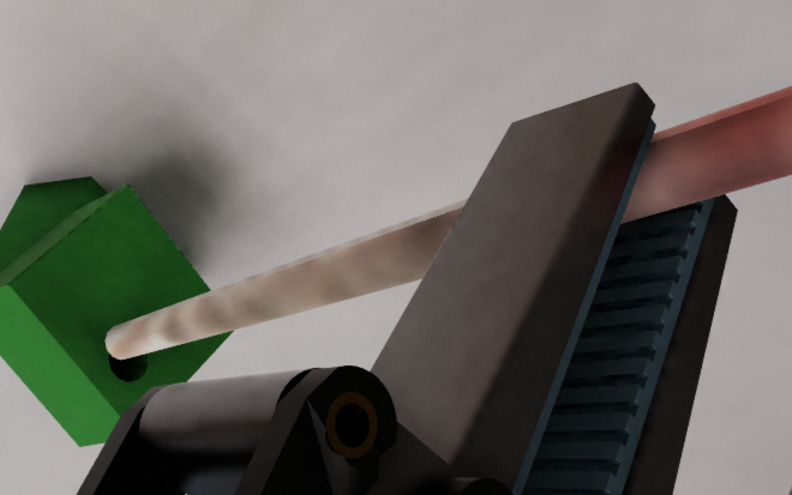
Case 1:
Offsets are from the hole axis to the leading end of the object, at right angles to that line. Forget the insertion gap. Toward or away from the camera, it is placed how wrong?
Too much toward the camera
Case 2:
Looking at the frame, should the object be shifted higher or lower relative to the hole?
Lower
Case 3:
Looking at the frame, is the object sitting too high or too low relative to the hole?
Too high
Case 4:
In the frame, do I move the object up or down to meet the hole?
down
